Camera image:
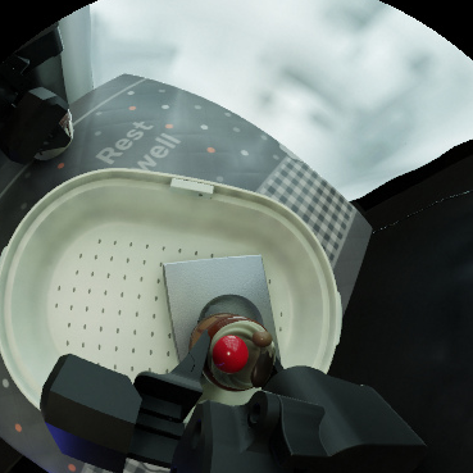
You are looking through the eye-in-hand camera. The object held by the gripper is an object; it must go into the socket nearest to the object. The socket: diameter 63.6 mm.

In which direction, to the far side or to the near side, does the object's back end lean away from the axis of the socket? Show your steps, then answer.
Leading end at (223, 347)
50 mm back along its center line: (241, 355)
If it were straight, that would be at (244, 349)
The difference has a component of 2.6 px to the near side
At about 1.38 px/mm, that's 2.6 / 1.38 = 1.9 mm
Its back end leans asin(1.9 / 50) = 2° that way, so its leading end points to the far side
=> near side

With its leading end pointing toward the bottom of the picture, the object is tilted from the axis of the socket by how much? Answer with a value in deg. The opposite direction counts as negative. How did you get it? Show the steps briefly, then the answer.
Leading end at (223, 347)
50 mm back along its center line: (241, 355)
If it were straight, that would be at (244, 349)
The difference has a component of 6.3 px toward the bottom of the picture
At about 1.47 px/mm, that's 6.3 / 1.47 = 4.3 mm
Its back end leans asin(4.3 / 50) = 5° that way, so its leading end points toward the top of the picture
=> -5

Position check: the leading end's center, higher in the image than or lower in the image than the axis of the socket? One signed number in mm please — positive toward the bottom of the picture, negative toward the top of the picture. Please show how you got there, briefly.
Leading end at (223, 347), socket at (232, 328)
Gap along the axis ≈ 3.7 mm
Pushed straight in, it lands at (222, 347)
Its miss has a component of 18.2 px toward the bottom of the picture
Scale that way ≈ 1.12 px/mm
Offset = 18.2 / 1.12 = 16.2 mm
=> 16.2

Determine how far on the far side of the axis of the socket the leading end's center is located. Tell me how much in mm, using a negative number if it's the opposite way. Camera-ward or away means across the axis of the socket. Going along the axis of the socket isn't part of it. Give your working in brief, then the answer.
Leading end at (223, 347), socket at (232, 328)
Gap along the axis ≈ 3.7 mm
Pushed straight in, it lands at (222, 347)
Its miss has a component of 9.9 px to the near side
Scale that way ≈ 1.07 px/mm
Offset = 9.9 / 1.07 = 9.3 mm
=> -9.3
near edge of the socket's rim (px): (197, 329)
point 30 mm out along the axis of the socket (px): (243, 327)
